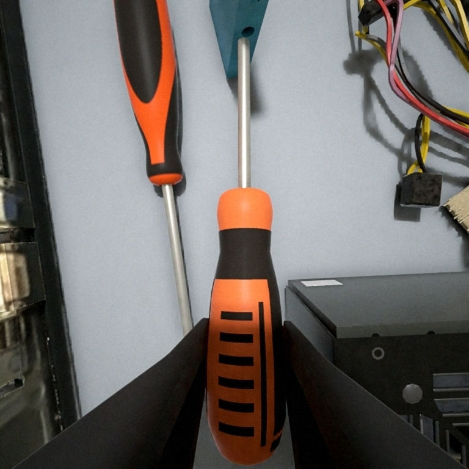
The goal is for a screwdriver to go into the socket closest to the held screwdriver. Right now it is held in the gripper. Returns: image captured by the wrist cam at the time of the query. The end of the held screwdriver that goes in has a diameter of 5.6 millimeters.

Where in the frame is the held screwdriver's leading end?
[243, 41]
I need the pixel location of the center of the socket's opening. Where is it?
[247, 32]
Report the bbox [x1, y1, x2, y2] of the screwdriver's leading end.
[237, 36, 249, 46]
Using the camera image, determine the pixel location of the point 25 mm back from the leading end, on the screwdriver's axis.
[244, 88]
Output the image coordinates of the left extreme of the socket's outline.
[241, 34]
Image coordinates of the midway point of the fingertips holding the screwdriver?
[246, 330]
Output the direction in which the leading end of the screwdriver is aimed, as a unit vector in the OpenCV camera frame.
[0.00, -0.99, 0.15]
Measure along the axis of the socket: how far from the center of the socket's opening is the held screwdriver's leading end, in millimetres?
5.3 mm
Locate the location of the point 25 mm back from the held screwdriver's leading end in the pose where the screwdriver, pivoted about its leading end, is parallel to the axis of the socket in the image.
[255, 92]
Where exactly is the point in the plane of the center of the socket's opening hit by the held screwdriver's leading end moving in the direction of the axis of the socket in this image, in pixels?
[241, 31]
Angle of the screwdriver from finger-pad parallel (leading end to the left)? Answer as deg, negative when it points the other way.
2
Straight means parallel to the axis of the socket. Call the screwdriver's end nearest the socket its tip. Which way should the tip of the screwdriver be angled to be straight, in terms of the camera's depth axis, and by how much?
Toward the camera, 11°
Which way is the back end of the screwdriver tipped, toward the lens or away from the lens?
Toward the lens
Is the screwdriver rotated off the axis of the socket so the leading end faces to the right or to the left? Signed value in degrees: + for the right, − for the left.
11
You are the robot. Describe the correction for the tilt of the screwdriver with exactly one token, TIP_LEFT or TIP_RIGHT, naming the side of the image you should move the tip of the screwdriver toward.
TIP_LEFT
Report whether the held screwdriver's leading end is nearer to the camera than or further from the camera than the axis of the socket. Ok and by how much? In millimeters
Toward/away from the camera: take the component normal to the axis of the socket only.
nearer, 2.3 mm
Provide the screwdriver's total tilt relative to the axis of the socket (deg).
16°
